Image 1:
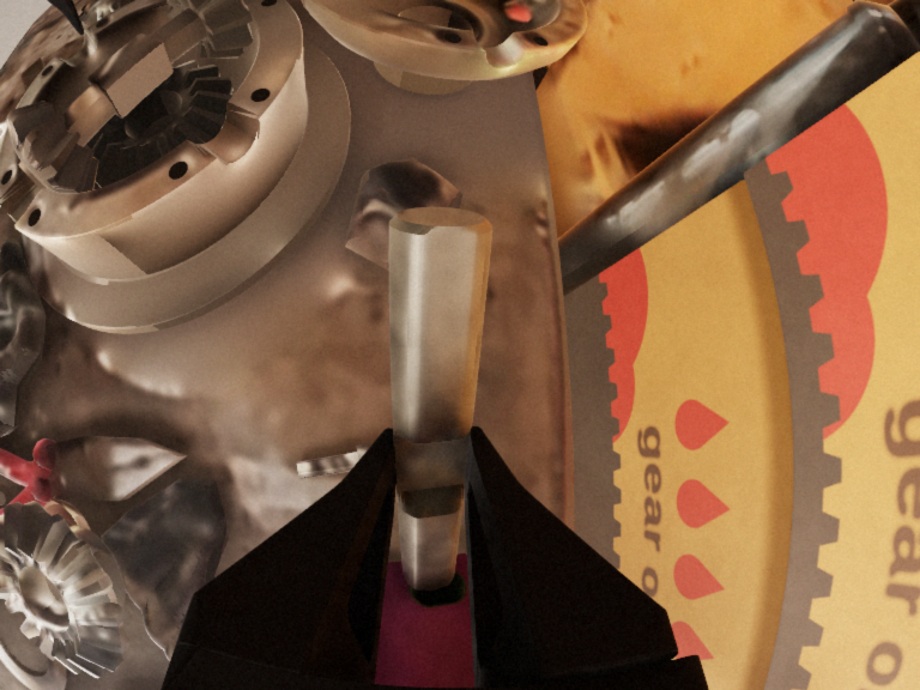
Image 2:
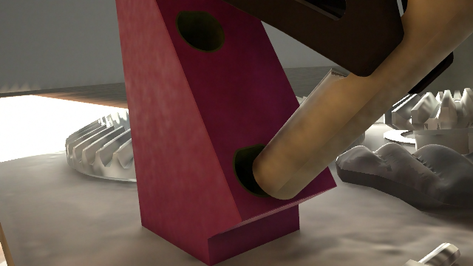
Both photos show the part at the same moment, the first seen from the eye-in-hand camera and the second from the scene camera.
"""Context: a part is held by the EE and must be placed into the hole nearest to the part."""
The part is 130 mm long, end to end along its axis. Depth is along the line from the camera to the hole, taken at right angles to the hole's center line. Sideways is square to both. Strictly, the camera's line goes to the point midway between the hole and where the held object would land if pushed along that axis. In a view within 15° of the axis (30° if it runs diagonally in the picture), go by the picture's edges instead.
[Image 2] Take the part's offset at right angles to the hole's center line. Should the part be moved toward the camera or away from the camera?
toward the camera

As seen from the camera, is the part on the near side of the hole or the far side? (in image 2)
far

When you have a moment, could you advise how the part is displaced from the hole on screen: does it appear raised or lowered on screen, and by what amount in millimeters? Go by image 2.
Lowered, 5.9 mm

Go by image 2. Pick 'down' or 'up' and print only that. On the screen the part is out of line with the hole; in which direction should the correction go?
up

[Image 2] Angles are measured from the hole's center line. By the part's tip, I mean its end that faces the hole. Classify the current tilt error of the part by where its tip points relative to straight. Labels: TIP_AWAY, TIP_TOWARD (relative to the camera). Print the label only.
TIP_TOWARD

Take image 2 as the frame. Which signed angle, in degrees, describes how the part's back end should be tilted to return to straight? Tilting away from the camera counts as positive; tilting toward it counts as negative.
-5.0°

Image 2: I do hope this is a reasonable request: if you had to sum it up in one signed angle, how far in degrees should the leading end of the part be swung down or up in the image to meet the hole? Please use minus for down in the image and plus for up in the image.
+10.9°

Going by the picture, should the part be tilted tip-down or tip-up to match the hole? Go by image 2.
tip-up

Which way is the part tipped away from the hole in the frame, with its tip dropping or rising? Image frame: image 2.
dropping
